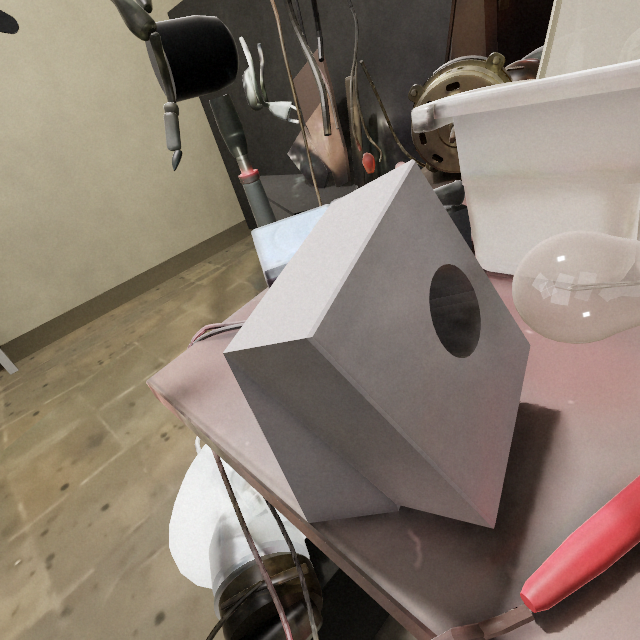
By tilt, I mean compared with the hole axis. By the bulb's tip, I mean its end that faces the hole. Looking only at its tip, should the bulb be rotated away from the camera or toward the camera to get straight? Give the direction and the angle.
Away from the camera, 4°
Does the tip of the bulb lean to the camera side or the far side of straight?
It leans to the camera side, by 4°.
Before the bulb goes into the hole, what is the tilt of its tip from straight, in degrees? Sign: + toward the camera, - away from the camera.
+4°
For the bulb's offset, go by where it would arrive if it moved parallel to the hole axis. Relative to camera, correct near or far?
Near
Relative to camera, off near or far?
Far
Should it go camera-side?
Yes.
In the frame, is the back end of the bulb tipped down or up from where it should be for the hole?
down
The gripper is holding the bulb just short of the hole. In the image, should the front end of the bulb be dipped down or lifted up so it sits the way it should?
down
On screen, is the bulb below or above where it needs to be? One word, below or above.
above
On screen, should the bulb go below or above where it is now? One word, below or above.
below
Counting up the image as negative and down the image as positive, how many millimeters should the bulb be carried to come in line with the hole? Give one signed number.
+1.9 mm
